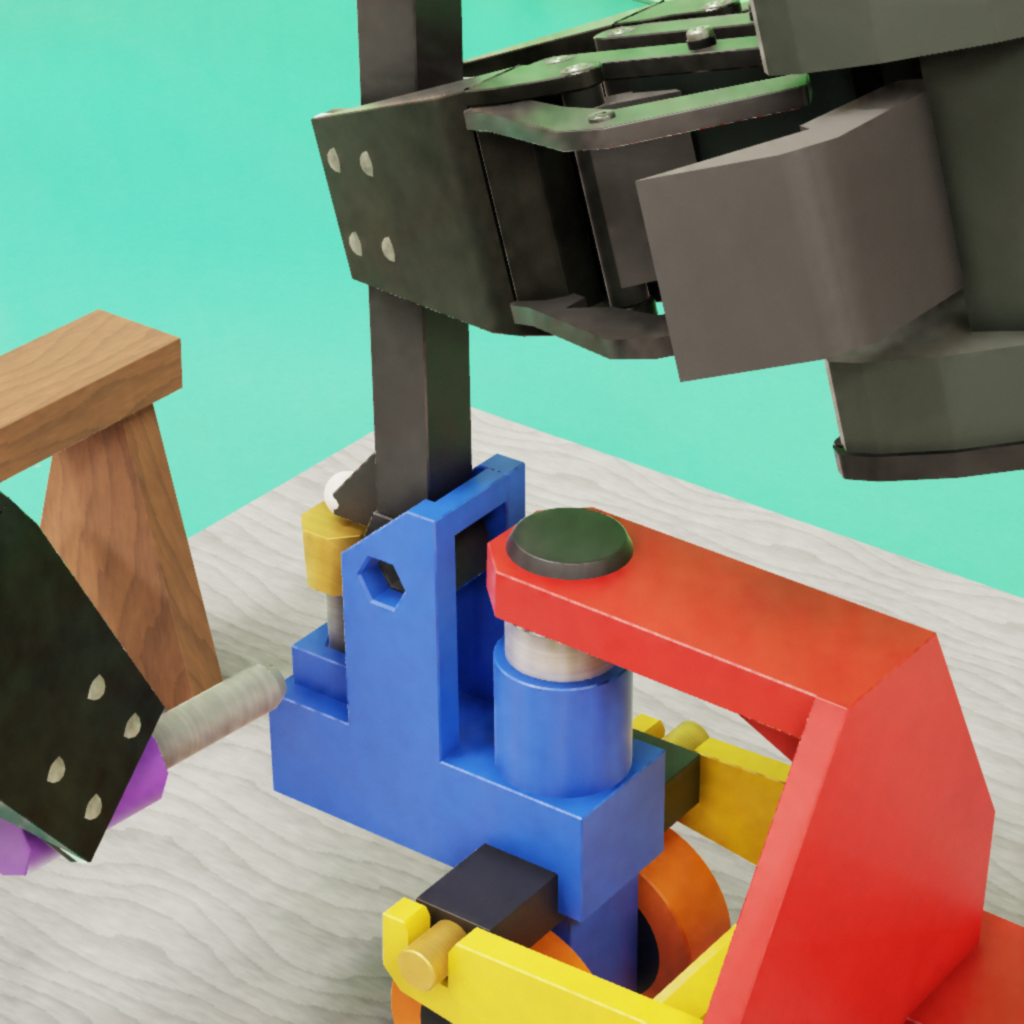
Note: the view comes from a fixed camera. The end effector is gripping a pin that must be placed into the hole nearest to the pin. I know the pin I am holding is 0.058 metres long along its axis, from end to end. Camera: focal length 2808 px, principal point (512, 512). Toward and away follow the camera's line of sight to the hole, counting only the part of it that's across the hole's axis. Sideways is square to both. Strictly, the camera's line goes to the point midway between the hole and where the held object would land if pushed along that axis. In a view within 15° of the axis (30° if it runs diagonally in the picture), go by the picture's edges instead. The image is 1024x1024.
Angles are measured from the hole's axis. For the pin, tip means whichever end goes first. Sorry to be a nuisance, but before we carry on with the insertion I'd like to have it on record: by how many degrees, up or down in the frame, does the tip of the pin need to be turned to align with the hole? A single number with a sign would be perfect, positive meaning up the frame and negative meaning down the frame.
+4°

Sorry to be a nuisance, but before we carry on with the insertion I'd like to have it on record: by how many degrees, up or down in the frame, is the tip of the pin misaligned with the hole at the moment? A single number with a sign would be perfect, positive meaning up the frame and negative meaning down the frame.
-4°

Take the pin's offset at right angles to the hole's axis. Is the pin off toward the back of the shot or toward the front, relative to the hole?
Toward the front

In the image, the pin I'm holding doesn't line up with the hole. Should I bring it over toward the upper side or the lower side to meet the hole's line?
upper

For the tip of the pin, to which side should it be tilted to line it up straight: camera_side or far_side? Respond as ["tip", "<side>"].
["tip", "far_side"]

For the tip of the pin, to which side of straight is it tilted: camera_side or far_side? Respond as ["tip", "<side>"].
["tip", "camera_side"]

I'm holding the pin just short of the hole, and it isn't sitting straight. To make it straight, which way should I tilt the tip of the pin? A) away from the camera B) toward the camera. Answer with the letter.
A
